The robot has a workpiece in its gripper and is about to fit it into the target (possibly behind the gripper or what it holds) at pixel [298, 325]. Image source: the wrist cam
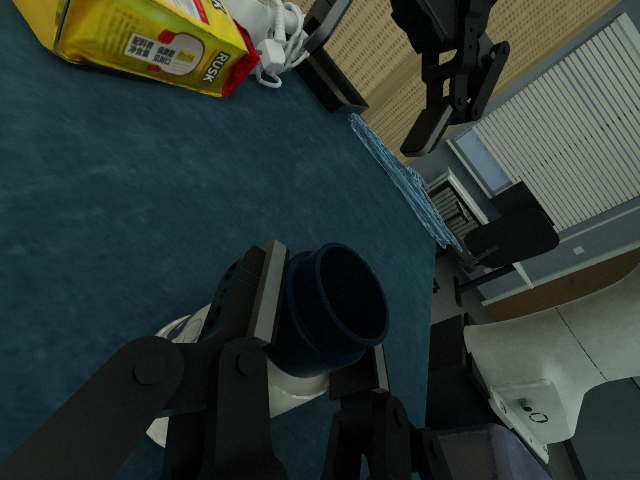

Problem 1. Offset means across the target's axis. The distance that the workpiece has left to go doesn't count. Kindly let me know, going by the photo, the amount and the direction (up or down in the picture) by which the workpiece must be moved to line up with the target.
Down, 2 mm

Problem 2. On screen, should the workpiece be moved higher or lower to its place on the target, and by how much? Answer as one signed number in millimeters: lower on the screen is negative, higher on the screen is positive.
-2 mm

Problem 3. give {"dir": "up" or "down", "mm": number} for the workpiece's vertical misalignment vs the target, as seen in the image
{"dir": "up", "mm": 2}

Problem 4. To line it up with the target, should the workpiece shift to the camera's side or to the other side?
the other side

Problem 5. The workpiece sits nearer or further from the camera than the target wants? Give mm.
Nearer, 5 mm.

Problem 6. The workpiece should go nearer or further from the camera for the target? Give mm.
Further, 5 mm.
